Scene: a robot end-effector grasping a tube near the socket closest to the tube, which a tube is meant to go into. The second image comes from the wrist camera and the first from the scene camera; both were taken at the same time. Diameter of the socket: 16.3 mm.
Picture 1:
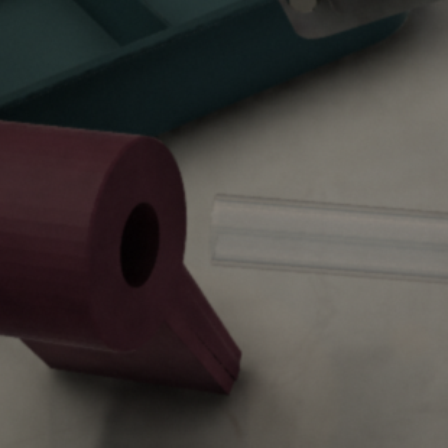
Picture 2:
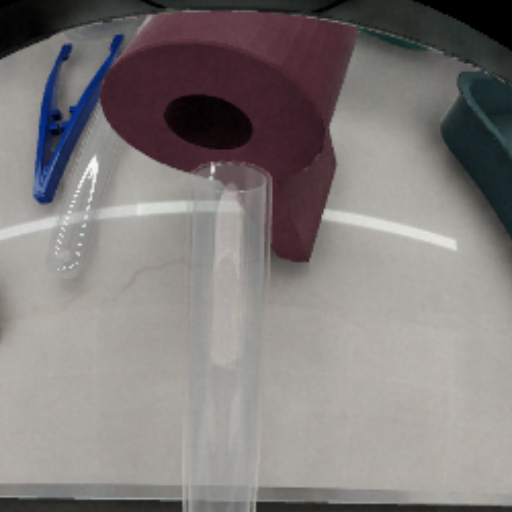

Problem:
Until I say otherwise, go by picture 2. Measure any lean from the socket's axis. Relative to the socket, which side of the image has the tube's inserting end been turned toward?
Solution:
Left

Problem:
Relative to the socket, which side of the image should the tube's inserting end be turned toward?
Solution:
Right

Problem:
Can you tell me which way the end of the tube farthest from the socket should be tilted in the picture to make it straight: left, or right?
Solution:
Left

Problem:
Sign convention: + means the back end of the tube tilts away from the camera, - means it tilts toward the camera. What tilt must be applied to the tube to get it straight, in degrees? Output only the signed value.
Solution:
-5.7

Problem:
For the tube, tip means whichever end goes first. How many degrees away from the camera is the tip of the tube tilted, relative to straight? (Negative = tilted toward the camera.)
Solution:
-5.7°

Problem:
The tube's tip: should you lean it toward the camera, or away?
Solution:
away

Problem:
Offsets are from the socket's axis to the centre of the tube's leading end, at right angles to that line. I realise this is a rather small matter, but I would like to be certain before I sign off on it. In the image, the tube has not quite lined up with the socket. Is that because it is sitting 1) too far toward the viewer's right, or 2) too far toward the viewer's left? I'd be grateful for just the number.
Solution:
1

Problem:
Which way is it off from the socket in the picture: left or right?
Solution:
Right

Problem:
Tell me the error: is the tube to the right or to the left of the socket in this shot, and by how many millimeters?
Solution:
To the right, 7 millimeters
